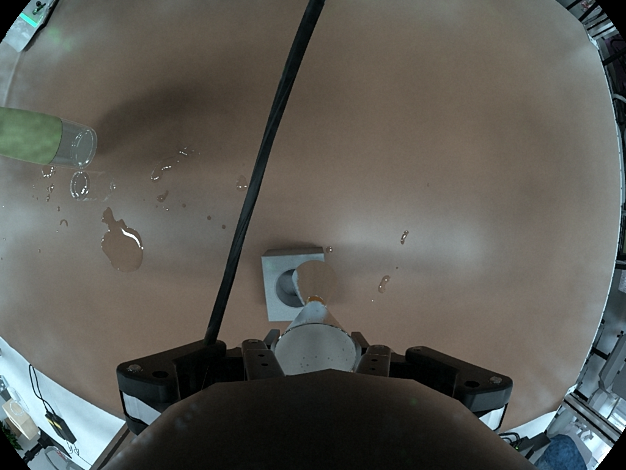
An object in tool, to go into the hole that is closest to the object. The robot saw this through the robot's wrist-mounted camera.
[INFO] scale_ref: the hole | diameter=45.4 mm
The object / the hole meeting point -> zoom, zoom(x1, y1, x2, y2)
zoom(230, 200, 400, 370)
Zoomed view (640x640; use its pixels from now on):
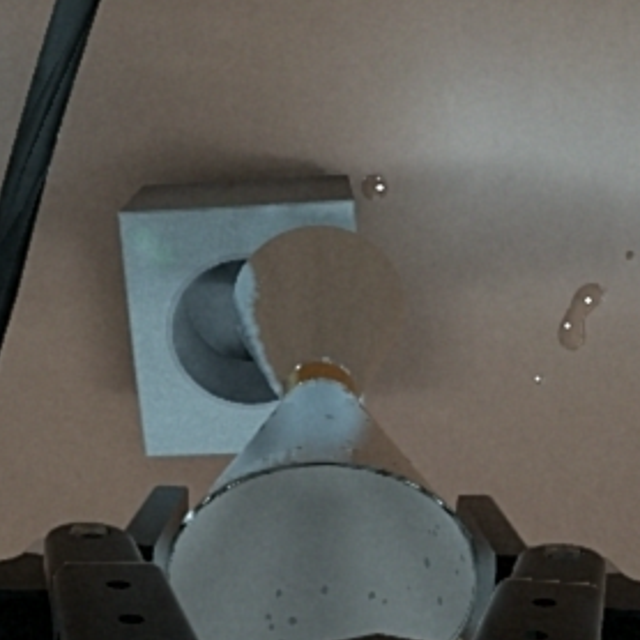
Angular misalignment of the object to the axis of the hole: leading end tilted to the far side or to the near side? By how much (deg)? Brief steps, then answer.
If it were straight, the object would be seen about 18° from end-on
It's seen about 22° from end-on
Its tail end leans 22 - 18 = 4° to the far side, so its leading end points to the near side
Answer: 4 degrees to the near side
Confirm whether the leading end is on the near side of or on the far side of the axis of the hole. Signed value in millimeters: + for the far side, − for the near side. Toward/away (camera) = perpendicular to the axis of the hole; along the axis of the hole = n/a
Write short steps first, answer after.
Leading end at (318, 306), hole at (249, 333)
Gap along the axis ≈ 28.1 mm
Pushed straight in, it lands at (317, 276)
Its miss has a component of 61.7 px to the near side
Scale that way ≈ 3.28 px/mm
Offset = 61.7 / 3.28 = 18.8 mm
Answer: -18.8
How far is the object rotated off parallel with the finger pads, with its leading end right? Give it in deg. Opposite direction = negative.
-1
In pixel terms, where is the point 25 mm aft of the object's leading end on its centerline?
(319, 346)
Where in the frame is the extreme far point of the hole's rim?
(244, 404)
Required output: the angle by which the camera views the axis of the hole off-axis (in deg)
20
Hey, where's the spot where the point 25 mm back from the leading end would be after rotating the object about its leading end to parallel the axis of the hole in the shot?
(320, 339)
